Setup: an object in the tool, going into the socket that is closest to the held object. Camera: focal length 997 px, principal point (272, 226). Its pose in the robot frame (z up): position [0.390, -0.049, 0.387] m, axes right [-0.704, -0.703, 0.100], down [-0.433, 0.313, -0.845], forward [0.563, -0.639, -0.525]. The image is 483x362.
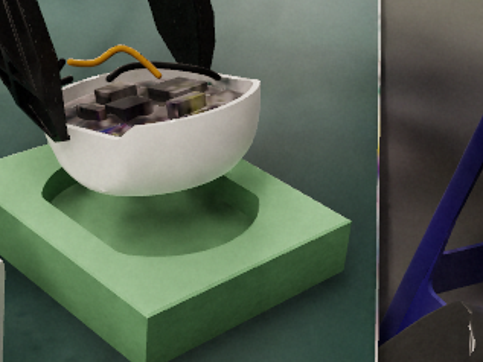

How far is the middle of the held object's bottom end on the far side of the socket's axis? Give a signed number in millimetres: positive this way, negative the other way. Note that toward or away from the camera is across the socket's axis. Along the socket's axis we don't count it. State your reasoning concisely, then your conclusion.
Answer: Lower end at (160, 166), socket at (152, 196)
Gap along the axis ≈ 11.2 mm
Pushed straight in, it lands at (159, 191)
Its miss has a component of 5.2 px to the far side
Scale that way ≈ 1.33 px/mm
Offset = 5.2 / 1.33 = 3.9 mm
Final answer: 3.9
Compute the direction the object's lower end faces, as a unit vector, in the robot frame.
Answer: [-0.24, -0.04, -0.97]
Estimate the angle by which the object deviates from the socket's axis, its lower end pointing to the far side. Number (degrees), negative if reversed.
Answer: -9
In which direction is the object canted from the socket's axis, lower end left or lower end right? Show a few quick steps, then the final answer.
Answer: Lower end at (160, 166)
50 mm back along its center line: (139, 35)
If it were straight, that would be at (166, 41)
The difference has a component of 27.3 px left
At about 2.86 px/mm, that's 27.3 / 2.86 = 9.5 mm
Its top leans asin(9.5 / 50) = 11° that way, so its lower end points right
Final answer: Right
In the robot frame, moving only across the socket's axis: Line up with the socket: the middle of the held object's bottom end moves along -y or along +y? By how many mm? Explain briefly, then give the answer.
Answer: Move right ≈ -2.5 mm, along [-0.65, -0.76, 0.00]
Move to the far side ≈ -3.9 mm, along [0.76, -0.65, 0.00]
y: -2.5 × -0.76 + -3.9 × -0.65 = 4.4 mm
Final answer: +y, 4.4 mm
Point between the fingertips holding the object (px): (135, 115)
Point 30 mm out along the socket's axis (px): (155, 125)
